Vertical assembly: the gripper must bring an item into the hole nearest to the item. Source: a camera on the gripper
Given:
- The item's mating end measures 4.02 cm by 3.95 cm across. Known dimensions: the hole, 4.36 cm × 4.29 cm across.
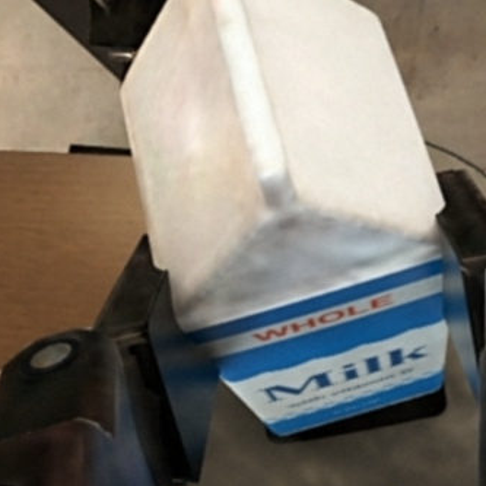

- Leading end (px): x=336, y=331
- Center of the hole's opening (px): x=341, y=337
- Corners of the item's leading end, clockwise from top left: x=236, y=278, x=394, y=232, x=445, y=389, x=274, y=439
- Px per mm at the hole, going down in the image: 4.3
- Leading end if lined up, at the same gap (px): x=336, y=334
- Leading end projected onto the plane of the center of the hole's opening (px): x=342, y=335
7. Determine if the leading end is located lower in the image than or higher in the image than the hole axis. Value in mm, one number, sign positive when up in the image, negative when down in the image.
0.5
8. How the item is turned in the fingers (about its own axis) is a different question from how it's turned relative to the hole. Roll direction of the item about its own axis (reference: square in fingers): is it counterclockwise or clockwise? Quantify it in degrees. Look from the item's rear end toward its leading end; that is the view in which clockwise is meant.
5° counterclockwise
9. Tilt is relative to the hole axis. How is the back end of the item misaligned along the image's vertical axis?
Tilted up
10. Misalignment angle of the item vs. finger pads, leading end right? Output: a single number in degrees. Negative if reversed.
0
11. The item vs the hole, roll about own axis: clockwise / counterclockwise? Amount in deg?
7° counterclockwise
